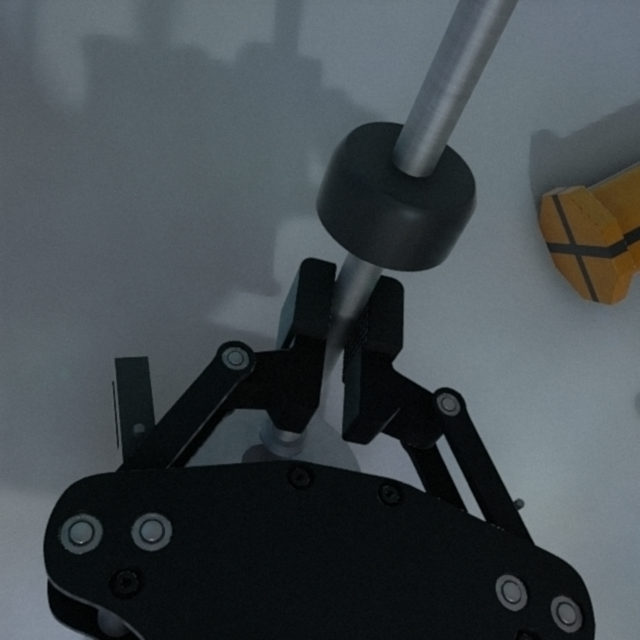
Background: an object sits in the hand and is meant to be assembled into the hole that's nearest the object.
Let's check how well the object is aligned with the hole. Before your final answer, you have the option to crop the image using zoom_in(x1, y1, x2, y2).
zoom_in(220, 390, 330, 500)
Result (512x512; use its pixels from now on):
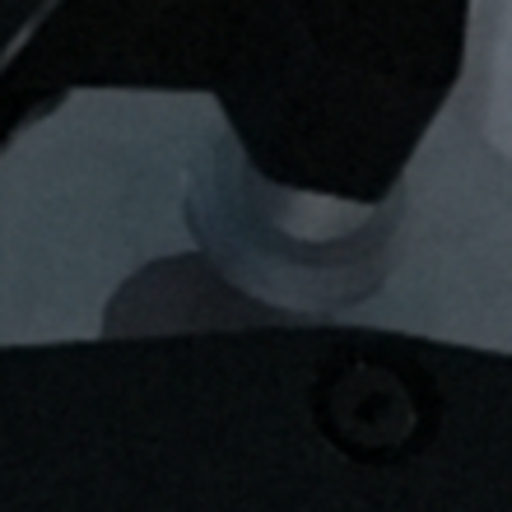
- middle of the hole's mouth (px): [228, 354]
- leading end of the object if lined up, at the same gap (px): [284, 223]
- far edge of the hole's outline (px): [267, 264]
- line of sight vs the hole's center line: 41.8°
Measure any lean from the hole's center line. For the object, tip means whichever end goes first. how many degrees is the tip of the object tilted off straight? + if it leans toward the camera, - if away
-9.5°
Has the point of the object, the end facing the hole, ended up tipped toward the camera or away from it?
Away from it
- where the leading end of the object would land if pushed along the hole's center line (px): [237, 347]
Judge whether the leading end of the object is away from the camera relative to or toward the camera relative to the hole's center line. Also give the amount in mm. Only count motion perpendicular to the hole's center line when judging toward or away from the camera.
away, 0.8 mm
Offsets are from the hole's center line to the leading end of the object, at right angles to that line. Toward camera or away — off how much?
0.8 mm away from the camera.
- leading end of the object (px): [293, 216]
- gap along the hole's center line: 12.2 mm
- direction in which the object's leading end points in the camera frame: [-0.28, 0.64, 0.71]
